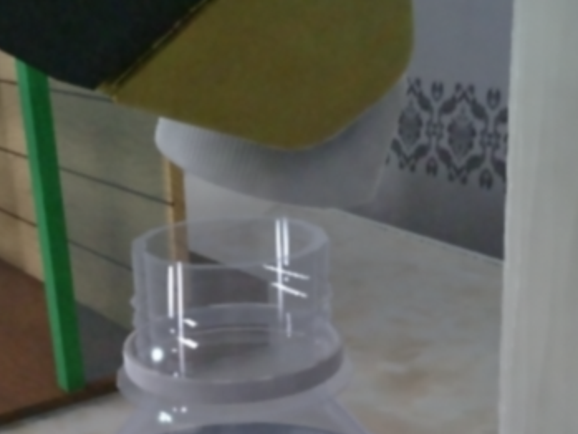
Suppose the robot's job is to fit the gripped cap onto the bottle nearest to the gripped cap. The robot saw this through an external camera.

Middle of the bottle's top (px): [228, 239]
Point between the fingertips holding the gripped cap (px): [337, 101]
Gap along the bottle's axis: 8.0 mm
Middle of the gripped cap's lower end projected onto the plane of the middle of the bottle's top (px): [267, 221]
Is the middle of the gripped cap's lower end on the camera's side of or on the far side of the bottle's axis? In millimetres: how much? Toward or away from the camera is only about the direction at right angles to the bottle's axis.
8.3 mm to the far side
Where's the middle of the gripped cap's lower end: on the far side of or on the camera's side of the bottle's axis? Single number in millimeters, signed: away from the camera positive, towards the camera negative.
+8.3
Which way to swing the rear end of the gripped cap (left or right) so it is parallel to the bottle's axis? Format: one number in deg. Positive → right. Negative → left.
-16
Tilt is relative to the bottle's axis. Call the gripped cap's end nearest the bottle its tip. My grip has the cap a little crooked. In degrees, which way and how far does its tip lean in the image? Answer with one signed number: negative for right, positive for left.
16°
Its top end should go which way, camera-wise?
Away from the camera.
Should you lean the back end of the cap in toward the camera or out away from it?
away
